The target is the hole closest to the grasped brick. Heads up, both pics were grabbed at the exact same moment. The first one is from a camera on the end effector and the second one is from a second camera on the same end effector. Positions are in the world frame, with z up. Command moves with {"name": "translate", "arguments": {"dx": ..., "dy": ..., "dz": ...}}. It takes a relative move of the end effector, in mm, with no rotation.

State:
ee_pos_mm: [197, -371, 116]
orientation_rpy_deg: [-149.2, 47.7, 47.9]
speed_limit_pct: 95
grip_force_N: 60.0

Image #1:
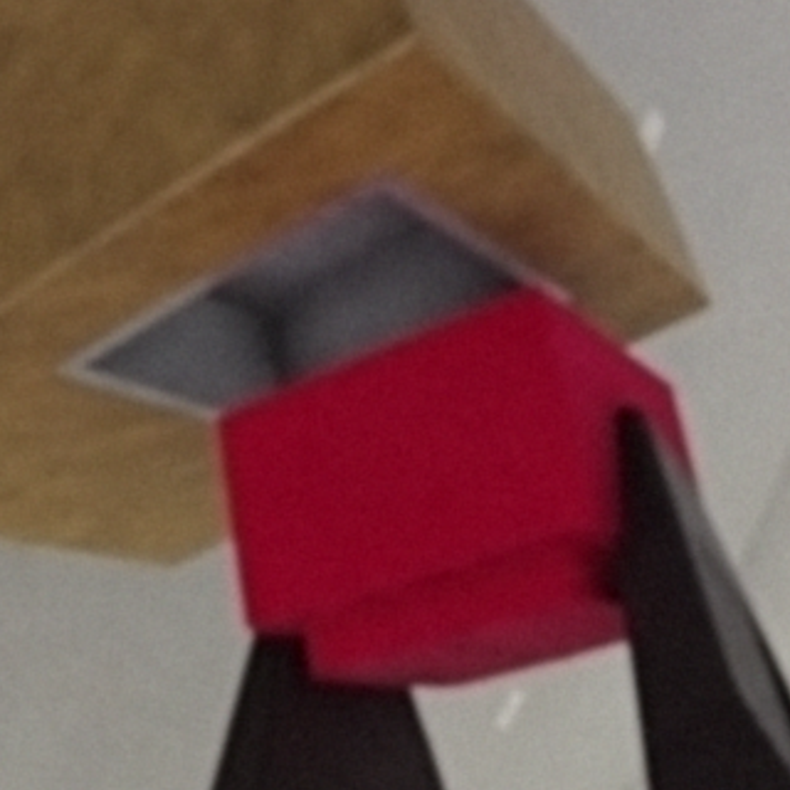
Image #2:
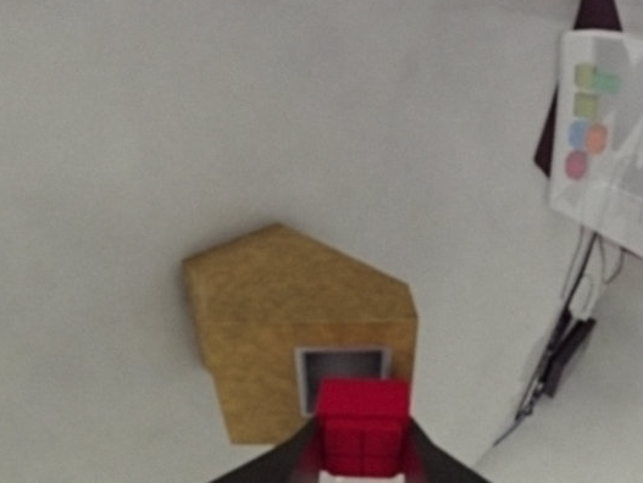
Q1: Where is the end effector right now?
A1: [197, -371, 116]
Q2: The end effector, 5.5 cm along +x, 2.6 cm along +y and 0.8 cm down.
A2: {"name": "translate", "arguments": {"dx": 55, "dy": 26, "dz": -8}}
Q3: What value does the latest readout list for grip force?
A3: 60.0 N
